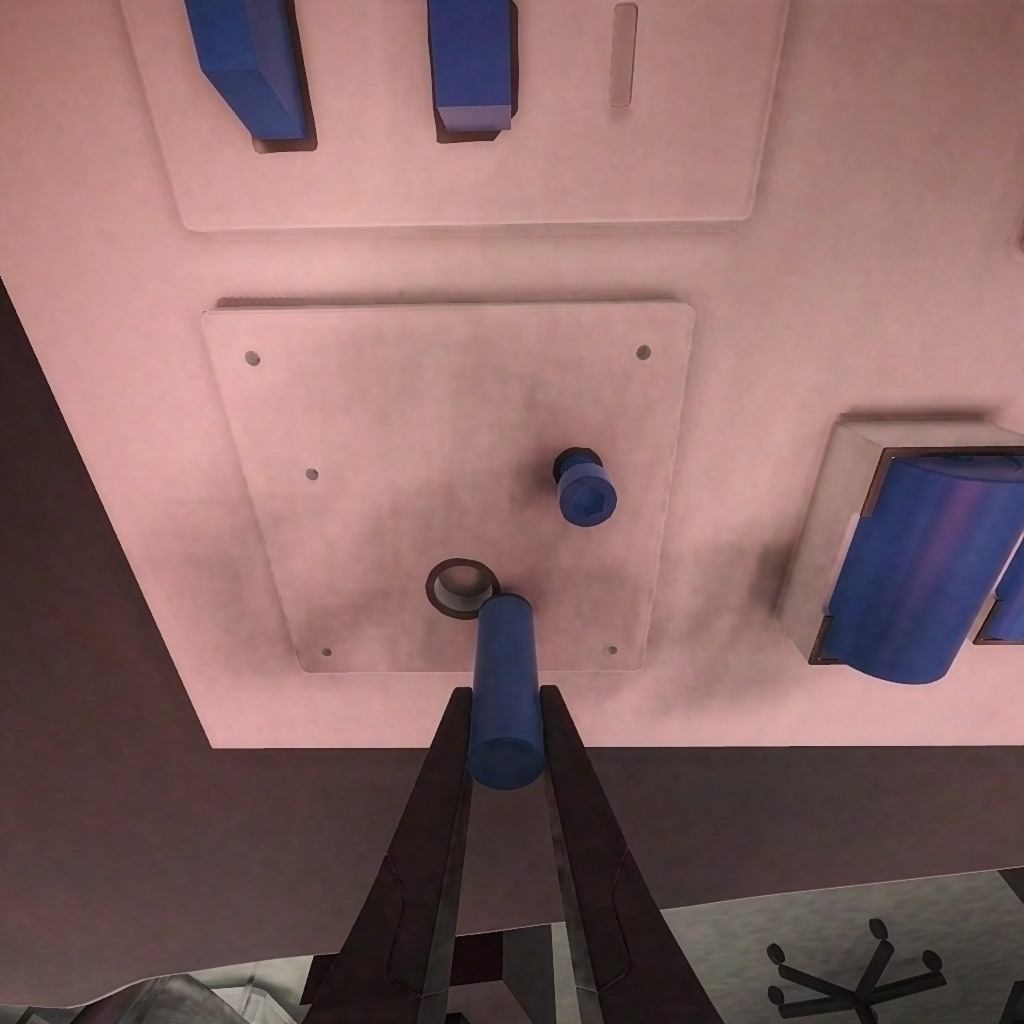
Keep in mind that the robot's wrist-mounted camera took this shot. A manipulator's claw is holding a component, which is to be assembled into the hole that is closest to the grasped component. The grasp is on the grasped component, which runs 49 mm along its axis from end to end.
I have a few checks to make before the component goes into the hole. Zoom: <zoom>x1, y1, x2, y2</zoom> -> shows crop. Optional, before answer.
<zoom>340, 500, 690, 850</zoom>
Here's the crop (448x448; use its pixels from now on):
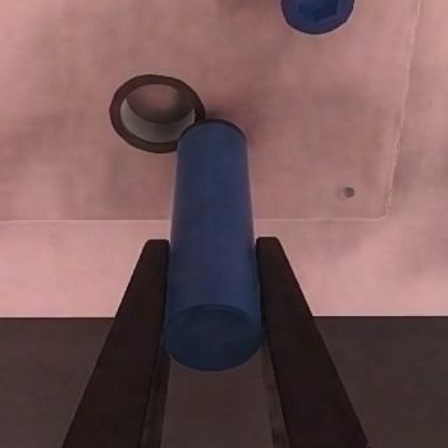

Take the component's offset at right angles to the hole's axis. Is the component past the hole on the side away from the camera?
Yes

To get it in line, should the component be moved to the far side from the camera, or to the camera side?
To the camera side, 5.4 mm.

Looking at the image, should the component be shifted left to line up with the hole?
Yes

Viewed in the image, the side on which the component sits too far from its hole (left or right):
Right

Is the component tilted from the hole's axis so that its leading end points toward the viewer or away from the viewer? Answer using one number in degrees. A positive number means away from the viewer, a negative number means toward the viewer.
1

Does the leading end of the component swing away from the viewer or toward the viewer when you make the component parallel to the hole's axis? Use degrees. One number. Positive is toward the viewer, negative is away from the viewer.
1
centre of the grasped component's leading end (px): [212, 145]
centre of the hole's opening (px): [157, 115]
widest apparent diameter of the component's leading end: 70 px
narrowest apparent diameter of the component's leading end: 56 px
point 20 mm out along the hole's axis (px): [148, 175]
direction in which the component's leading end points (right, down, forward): [-0.01, -0.44, 0.90]
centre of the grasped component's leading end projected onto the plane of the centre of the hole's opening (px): [212, 138]
